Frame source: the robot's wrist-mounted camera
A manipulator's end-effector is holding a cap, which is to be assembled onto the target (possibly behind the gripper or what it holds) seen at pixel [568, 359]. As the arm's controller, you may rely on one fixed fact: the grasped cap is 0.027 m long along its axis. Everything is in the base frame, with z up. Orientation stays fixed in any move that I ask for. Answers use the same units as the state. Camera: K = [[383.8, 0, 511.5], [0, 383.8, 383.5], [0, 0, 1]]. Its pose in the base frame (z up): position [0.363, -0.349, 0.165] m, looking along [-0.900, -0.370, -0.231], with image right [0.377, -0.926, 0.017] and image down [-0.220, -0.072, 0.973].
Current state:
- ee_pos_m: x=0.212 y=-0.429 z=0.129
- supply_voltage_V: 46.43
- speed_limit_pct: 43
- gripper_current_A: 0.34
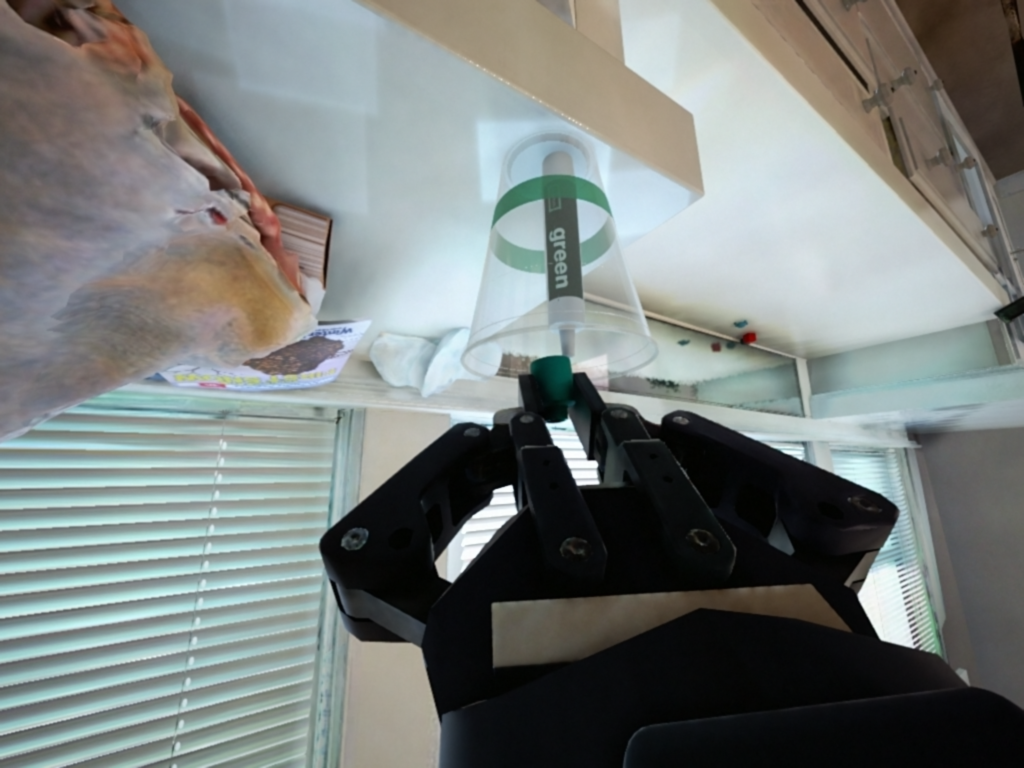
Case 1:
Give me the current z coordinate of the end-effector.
0.129 m
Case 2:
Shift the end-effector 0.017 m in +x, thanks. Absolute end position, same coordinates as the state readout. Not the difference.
x=0.229 y=-0.429 z=0.129
